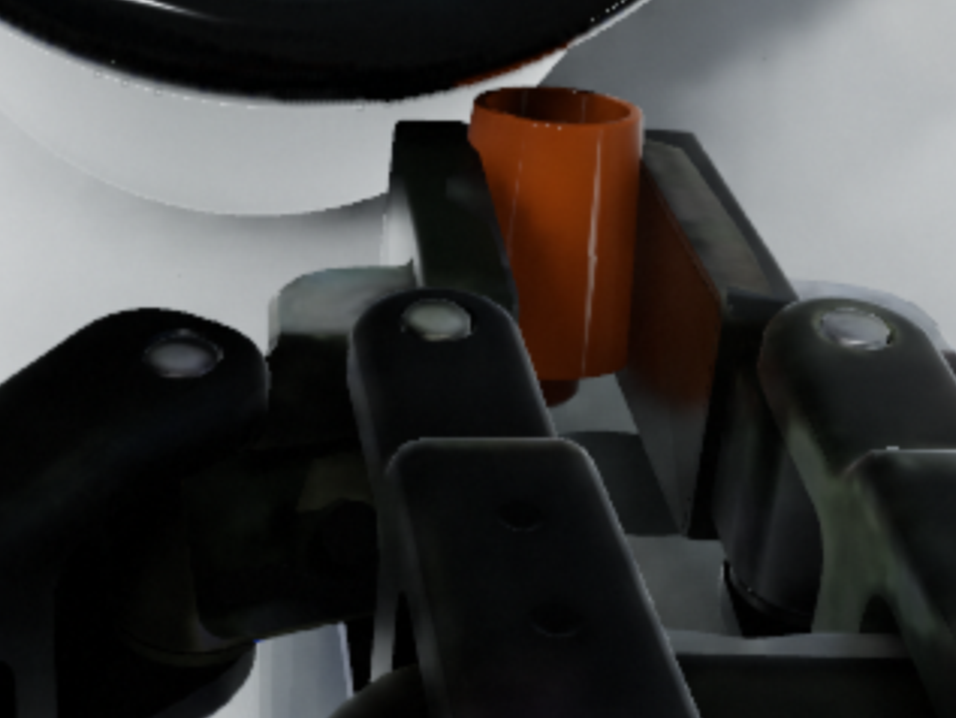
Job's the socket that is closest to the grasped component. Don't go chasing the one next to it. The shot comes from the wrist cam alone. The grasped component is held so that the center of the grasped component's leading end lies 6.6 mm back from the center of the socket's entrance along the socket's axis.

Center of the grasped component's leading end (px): (529, 395)
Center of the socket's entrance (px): (623, 480)
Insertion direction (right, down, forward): [-0.02, 0.95, 0.31]
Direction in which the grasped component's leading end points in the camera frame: [-0.05, 0.95, 0.30]
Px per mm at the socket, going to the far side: 4.7
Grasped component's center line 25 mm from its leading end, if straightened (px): (548, 143)
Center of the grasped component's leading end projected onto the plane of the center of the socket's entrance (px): (524, 458)

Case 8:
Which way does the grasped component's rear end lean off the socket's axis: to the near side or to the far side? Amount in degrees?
Far side, 1 deg

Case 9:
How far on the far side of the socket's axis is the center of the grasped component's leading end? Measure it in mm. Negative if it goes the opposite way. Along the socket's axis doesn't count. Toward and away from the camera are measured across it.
2.4

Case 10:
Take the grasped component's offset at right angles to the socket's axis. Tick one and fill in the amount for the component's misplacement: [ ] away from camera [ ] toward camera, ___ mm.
Away from camera, 2.4 mm
